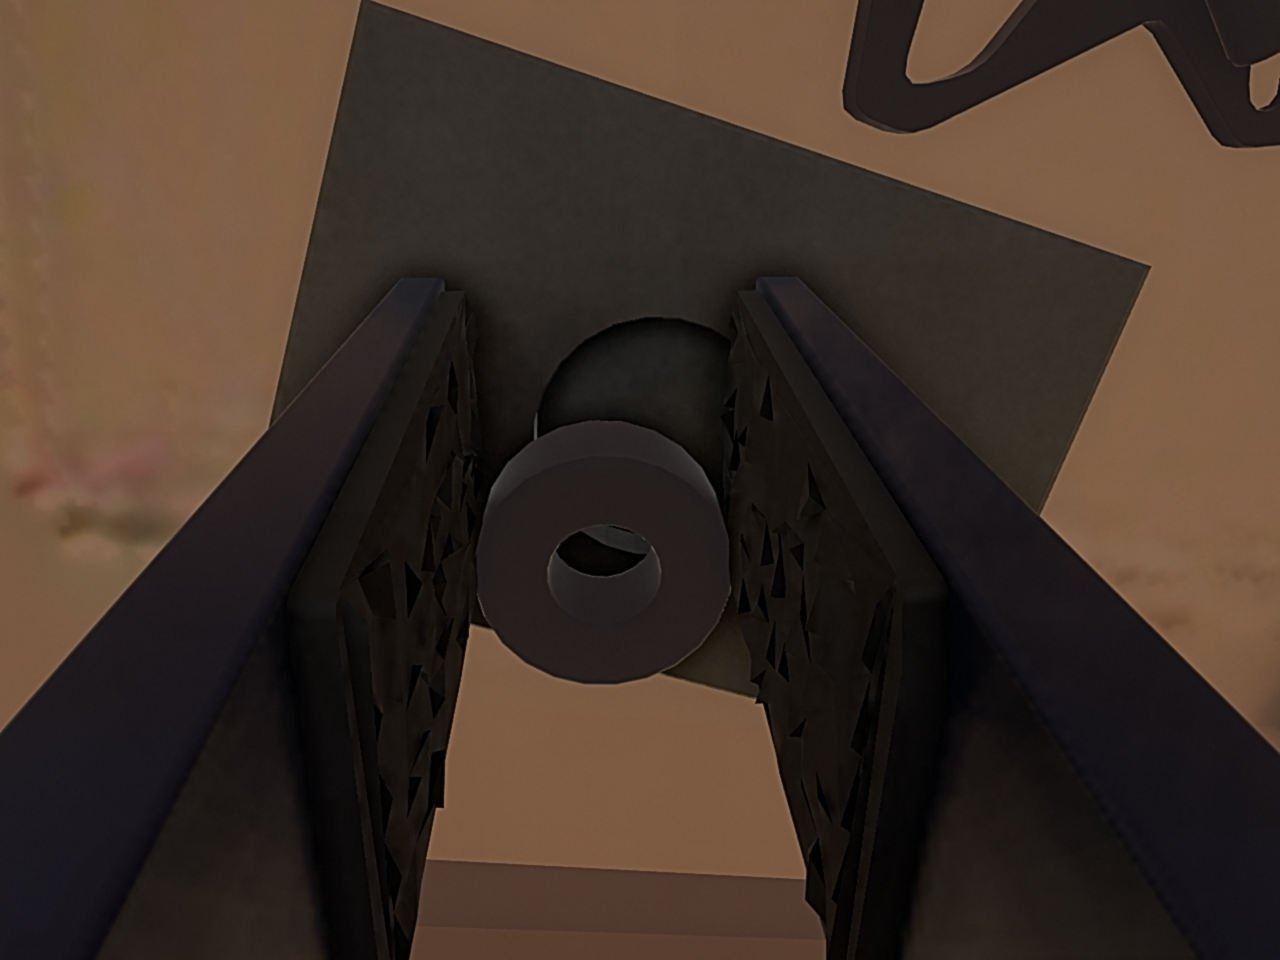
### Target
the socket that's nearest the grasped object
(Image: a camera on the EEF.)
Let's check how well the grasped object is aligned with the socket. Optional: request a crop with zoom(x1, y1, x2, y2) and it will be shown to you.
zoom(320, 100, 970, 750)
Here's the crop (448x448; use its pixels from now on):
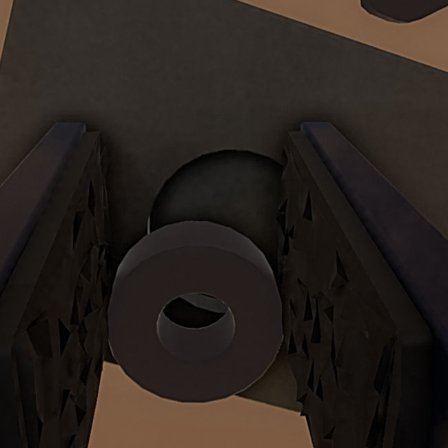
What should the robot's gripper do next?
Swing the grasped object's rear end 6° nearer to the camera, pivoting on its leading end. Shift the grasped object 6.4 mm to the right and 7.2 mm nearer to the camera. Then guide it straight in.
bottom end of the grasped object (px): (194, 295)
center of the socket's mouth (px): (232, 234)
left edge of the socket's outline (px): (147, 245)
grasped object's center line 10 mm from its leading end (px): (196, 330)
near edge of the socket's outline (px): (221, 149)
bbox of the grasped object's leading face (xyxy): [113, 219, 275, 365]
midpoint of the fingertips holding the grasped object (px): (194, 223)
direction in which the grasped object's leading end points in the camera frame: [-0.05, -0.39, 0.92]
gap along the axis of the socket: 3.7 mm
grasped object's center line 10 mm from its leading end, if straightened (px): (195, 322)
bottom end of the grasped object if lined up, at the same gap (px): (233, 241)
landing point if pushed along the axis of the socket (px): (194, 287)
